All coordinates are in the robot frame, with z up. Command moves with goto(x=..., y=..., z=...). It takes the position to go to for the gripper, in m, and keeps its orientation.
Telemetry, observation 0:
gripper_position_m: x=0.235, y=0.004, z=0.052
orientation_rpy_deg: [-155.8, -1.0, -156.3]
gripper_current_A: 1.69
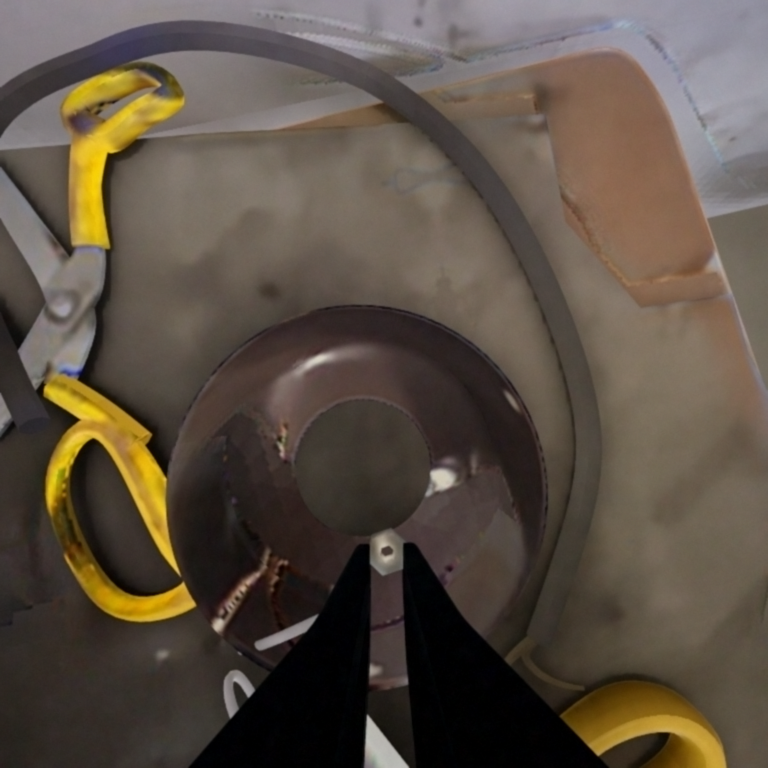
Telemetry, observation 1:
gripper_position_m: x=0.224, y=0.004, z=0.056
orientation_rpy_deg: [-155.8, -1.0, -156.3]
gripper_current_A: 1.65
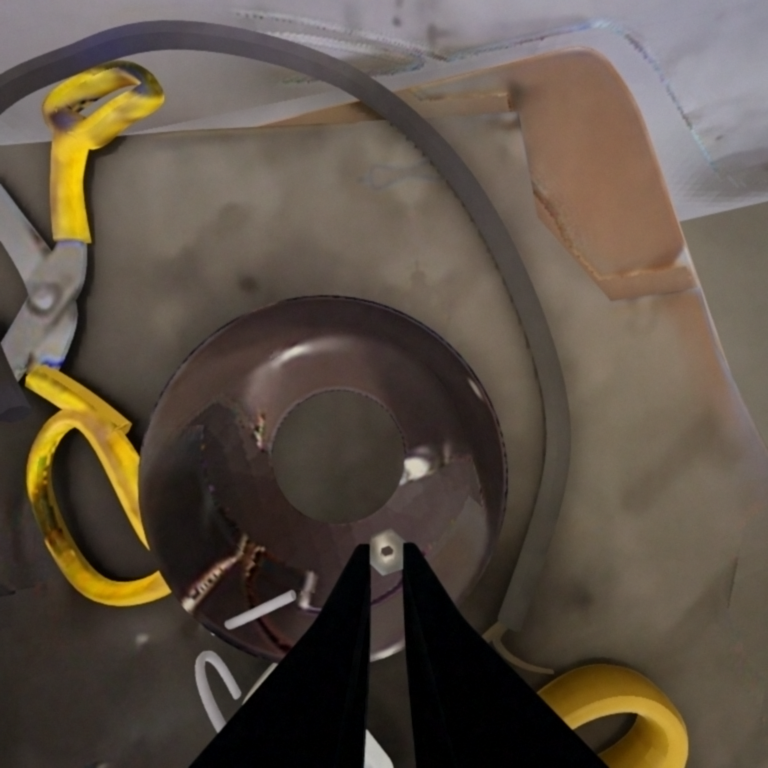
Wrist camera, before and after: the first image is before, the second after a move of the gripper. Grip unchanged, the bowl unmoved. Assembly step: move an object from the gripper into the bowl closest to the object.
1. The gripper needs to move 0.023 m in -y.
goto(x=0.224, y=-0.019, z=0.056)

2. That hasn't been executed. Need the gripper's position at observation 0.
x=0.235, y=0.004, z=0.052
